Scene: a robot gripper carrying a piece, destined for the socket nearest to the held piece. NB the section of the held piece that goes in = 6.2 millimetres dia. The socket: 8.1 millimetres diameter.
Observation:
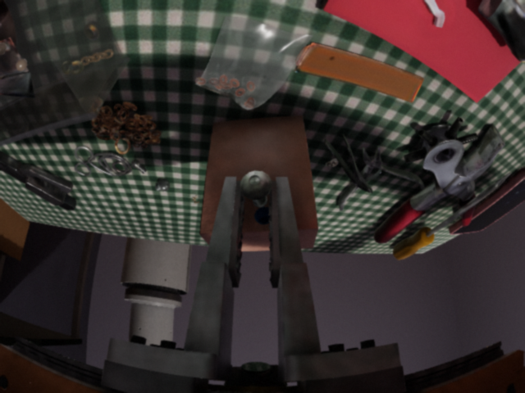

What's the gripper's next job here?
It's lined up and straight, so push it straight in.
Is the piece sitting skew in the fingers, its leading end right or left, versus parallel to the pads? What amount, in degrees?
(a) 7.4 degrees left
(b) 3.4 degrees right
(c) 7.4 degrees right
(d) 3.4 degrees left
c
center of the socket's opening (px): [264, 215]
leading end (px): [260, 200]
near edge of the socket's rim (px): [265, 223]
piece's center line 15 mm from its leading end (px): [254, 181]
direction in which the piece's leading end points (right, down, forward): [0.13, 0.49, 0.86]
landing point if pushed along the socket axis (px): [263, 215]
